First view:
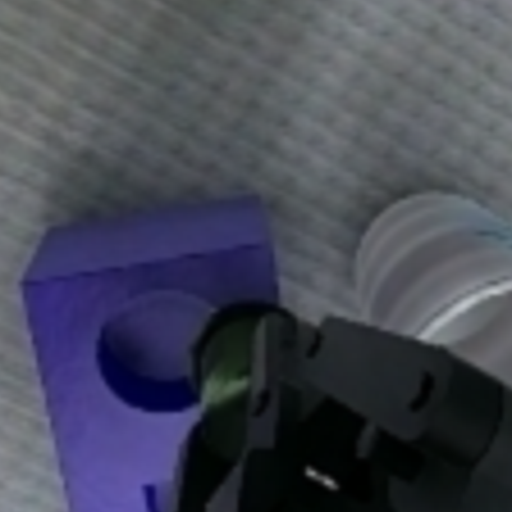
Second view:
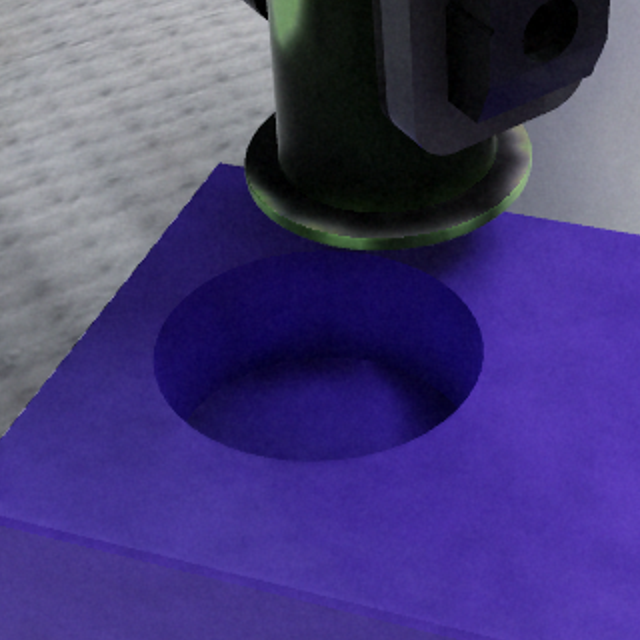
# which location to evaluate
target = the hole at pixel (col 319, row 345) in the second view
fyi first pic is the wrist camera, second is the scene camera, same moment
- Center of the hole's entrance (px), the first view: [165, 352]
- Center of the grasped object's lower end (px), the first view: [252, 360]
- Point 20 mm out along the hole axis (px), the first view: [161, 394]
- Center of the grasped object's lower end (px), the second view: [388, 163]
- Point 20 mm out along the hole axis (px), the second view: [312, 194]
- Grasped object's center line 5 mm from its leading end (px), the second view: [386, 127]
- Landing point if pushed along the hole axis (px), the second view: [388, 234]
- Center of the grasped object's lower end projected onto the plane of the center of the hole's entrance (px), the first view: [250, 340]

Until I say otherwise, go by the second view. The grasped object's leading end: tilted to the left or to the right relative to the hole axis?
Right

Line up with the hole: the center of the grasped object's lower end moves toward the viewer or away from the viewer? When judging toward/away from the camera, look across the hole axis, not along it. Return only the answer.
Toward

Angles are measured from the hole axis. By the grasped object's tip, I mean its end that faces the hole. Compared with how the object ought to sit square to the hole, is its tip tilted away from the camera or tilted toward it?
Away from the camera

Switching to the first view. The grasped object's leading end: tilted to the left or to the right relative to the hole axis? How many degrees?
Right, 4°
